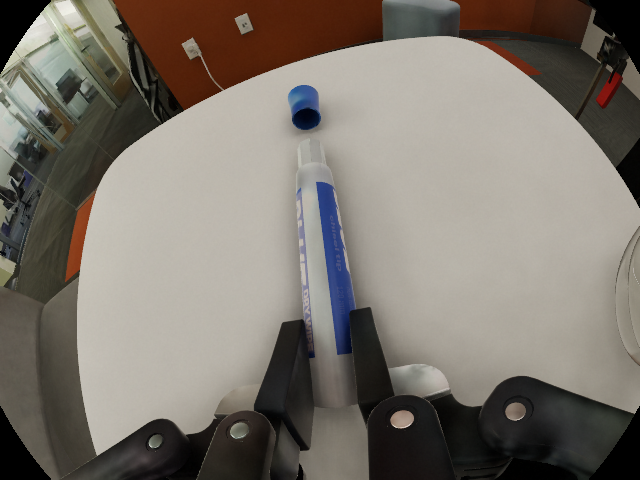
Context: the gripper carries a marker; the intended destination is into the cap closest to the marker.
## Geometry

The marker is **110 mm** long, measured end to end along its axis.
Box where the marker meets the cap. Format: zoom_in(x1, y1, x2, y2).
zoom_in(220, 70, 390, 240)
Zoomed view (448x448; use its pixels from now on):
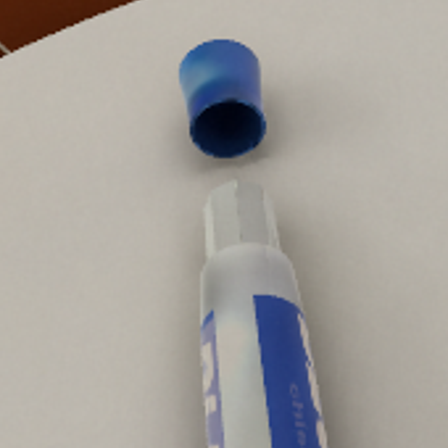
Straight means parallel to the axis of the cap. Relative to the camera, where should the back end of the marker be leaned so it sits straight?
Away from the camera
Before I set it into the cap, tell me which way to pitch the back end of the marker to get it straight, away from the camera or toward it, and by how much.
Away from the camera by 2°
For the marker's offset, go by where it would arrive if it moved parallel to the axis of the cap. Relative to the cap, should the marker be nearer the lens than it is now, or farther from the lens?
Nearer
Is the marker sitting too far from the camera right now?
Yes
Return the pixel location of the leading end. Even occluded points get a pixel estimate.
(238, 205)
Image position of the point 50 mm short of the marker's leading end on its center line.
(265, 433)
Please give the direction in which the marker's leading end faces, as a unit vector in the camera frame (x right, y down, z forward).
[-0.10, -0.88, 0.47]
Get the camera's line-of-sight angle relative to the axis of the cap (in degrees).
36°
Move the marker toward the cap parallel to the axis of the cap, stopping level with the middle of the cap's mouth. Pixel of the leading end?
(229, 144)
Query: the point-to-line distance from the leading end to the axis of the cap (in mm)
4.0 mm
